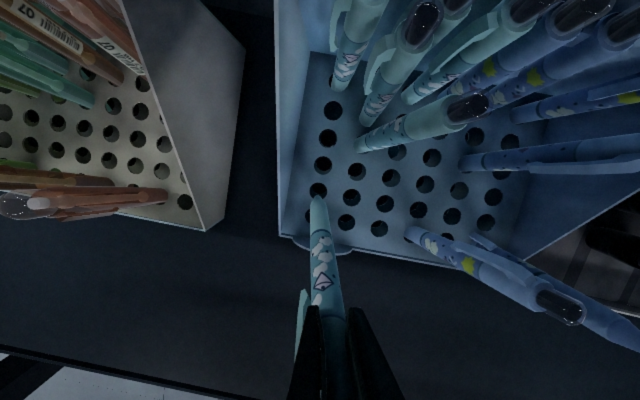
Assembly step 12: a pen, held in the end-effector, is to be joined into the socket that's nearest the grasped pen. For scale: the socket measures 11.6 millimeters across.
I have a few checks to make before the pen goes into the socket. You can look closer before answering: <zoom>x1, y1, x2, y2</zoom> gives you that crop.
<zoom>260, 150, 360, 250</zoom>
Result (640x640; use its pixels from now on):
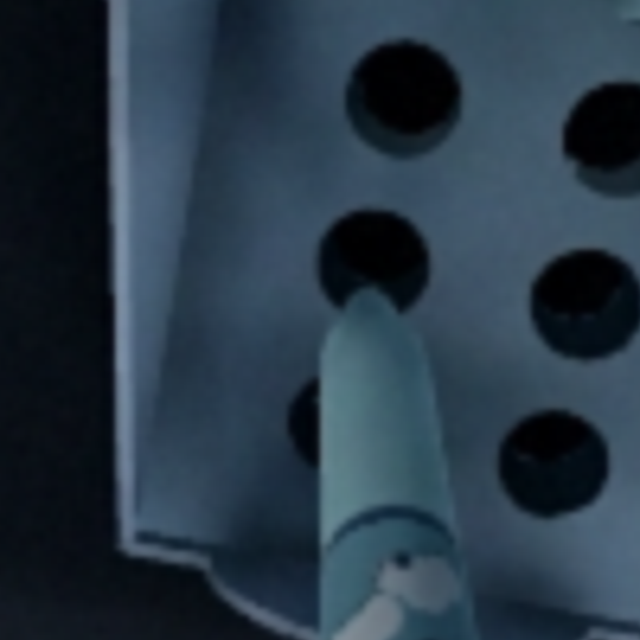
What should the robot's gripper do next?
Swing the pen's rear end 6° to the left and 13° toward the top of the picture, pivoting on its leading end. Move the pen 2.2 mm toward the top of the picture. Then push it straight in.
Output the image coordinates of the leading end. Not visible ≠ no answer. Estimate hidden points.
x=367, y=295
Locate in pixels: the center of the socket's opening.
x=373, y=265
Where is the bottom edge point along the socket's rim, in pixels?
x=373, y=322
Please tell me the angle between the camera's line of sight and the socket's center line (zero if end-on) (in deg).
10°
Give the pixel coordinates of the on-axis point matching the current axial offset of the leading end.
x=369, y=273
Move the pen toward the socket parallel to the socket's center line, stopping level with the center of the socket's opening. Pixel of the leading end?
x=370, y=286
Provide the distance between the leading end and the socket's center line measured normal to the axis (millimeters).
2.2 mm
